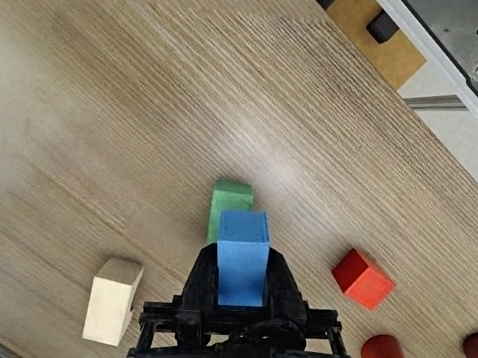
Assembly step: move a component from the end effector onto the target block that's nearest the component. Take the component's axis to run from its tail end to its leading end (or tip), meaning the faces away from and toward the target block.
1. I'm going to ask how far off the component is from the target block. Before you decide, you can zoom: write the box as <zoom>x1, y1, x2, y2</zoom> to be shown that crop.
<zoom>140, 160, 300, 320</zoom>
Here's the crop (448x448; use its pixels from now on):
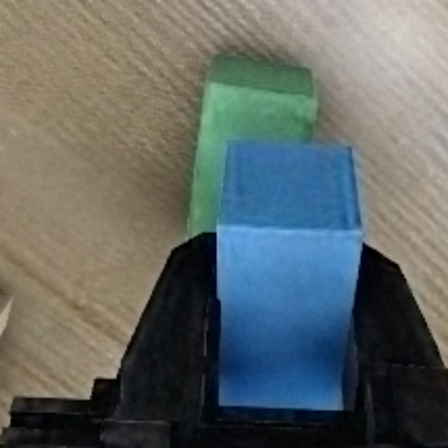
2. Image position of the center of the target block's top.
(247, 195)
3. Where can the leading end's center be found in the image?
(282, 240)
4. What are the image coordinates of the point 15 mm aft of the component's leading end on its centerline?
(281, 287)
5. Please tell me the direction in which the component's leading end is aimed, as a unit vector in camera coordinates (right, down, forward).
[0.01, -0.48, 0.88]
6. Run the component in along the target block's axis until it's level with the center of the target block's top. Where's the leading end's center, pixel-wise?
(281, 210)
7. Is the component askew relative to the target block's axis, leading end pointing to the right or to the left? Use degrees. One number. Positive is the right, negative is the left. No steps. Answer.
0
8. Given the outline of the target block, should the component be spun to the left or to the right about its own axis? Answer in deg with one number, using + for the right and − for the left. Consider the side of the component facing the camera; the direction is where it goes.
5
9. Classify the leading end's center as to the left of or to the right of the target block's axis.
right
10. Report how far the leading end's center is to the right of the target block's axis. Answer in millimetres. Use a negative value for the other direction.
9.1
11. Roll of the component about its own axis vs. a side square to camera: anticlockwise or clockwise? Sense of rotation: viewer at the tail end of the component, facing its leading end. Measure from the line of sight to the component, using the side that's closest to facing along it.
clockwise
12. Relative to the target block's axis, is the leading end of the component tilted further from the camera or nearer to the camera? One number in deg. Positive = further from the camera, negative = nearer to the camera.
-15
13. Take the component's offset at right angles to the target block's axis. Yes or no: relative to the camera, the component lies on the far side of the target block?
Yes
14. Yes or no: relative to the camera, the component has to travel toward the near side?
Yes
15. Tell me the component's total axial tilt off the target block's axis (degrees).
15°
